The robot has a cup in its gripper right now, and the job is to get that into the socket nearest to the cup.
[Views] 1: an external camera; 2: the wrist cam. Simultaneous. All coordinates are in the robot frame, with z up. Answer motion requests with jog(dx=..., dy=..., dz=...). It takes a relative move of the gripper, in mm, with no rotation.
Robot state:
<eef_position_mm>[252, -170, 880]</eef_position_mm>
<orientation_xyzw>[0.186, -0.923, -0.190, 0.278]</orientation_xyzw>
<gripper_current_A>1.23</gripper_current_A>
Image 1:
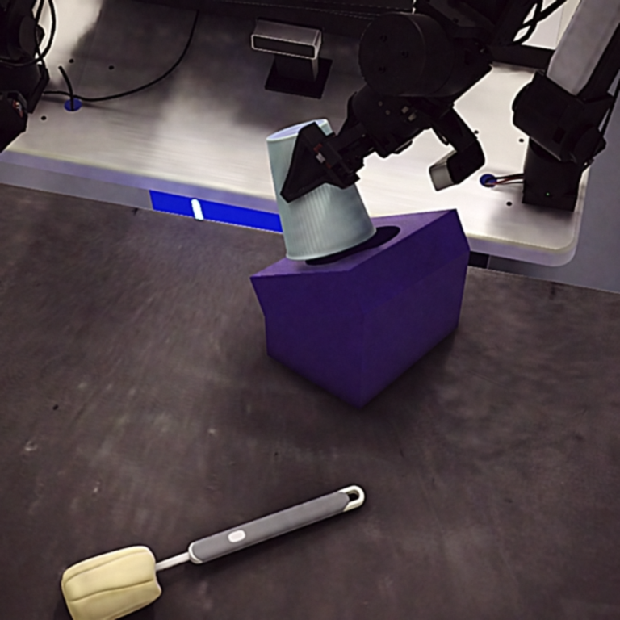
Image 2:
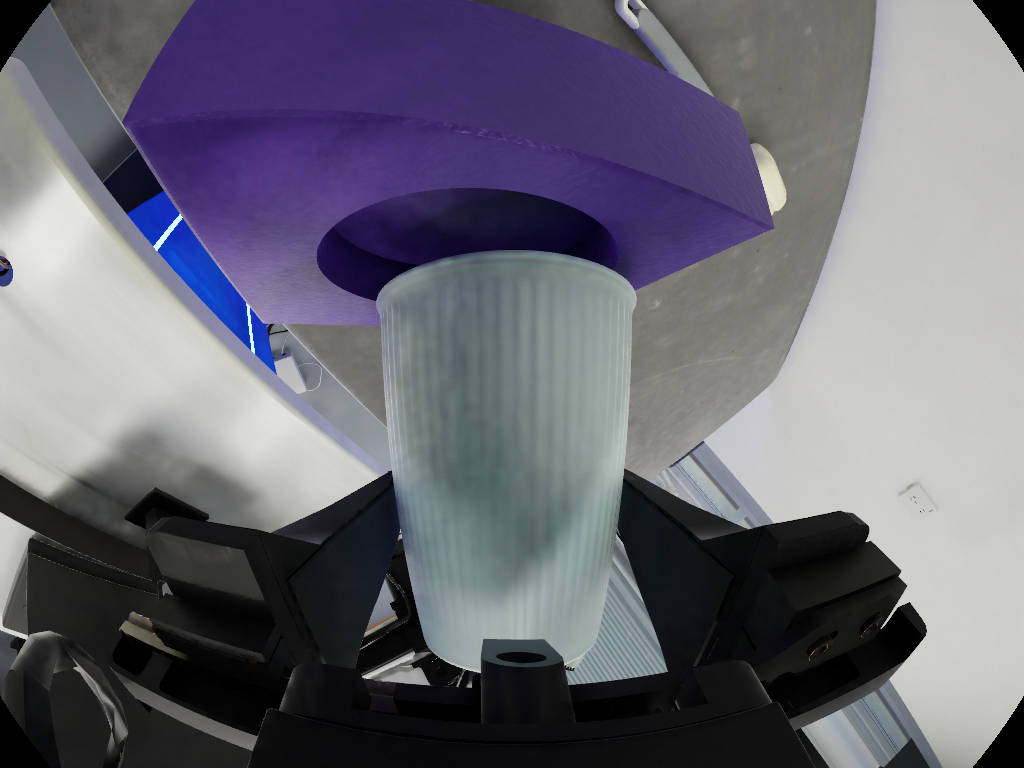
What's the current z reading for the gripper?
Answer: 880 mm
